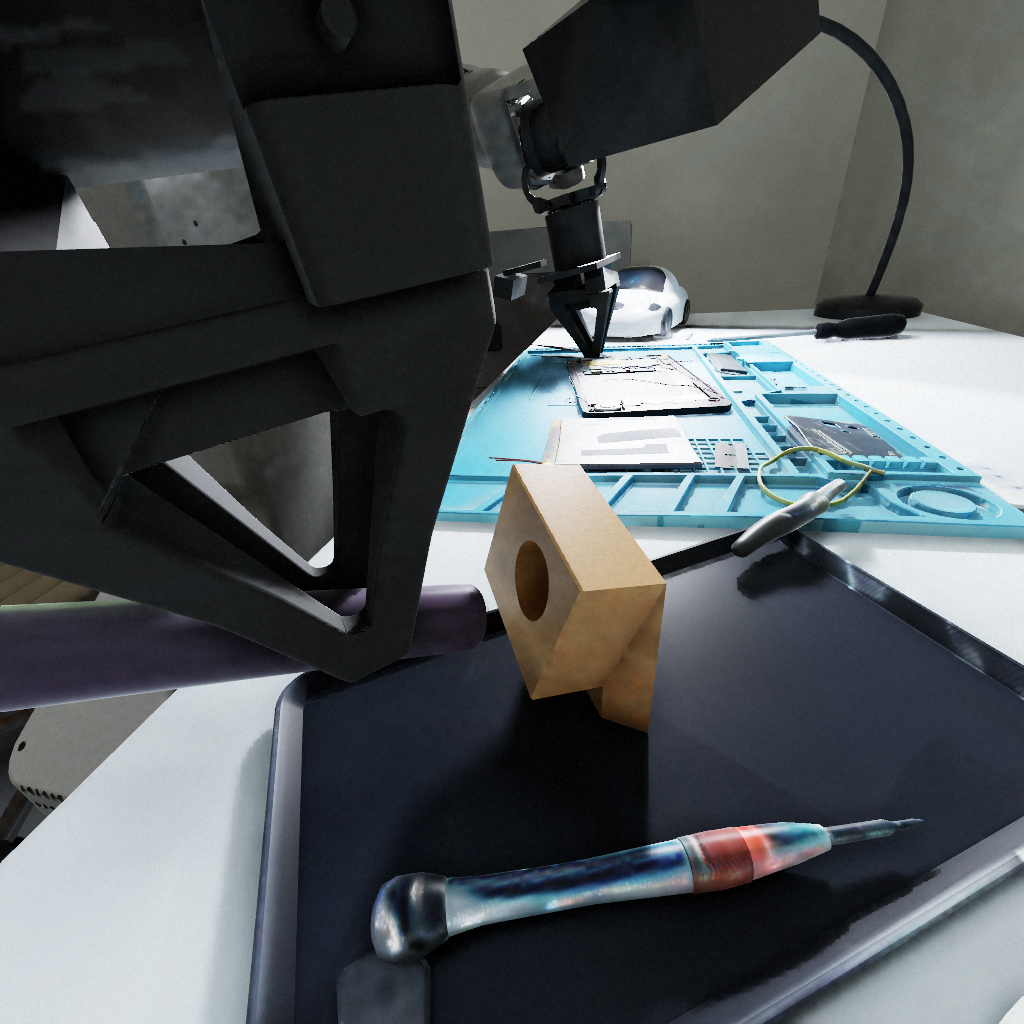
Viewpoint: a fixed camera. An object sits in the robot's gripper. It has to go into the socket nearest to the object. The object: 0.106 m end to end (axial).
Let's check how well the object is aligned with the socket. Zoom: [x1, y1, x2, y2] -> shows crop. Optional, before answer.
[260, 410, 710, 860]
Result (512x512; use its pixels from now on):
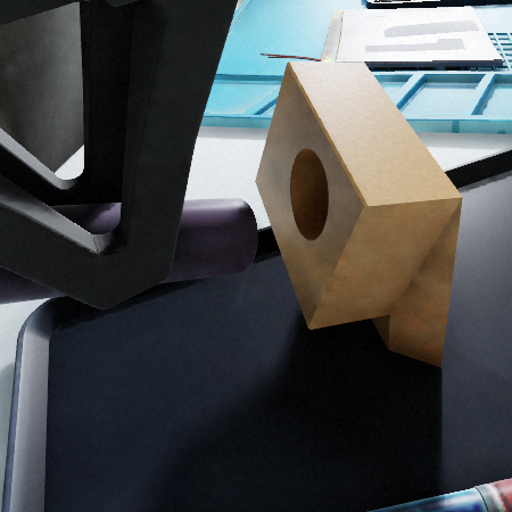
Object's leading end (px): (241, 235)
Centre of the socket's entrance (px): (308, 195)
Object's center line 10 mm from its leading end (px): (201, 239)
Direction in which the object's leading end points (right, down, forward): [0.85, 0.04, 0.53]
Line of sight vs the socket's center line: 65.9 deg
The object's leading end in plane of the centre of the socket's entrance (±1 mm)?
No
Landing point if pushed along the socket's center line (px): (292, 230)
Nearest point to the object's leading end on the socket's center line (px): (254, 199)
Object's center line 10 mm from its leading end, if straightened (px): (199, 240)
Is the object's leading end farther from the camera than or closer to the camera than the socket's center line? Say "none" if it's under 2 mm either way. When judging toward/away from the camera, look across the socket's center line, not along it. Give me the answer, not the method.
Farther
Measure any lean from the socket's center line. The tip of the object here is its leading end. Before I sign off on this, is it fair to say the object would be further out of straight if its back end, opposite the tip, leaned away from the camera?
No
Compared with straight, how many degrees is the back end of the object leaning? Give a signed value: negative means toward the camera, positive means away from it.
-10.1°
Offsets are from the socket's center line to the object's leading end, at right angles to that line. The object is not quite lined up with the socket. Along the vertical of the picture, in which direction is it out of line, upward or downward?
Downward
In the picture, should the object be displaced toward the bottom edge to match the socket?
No
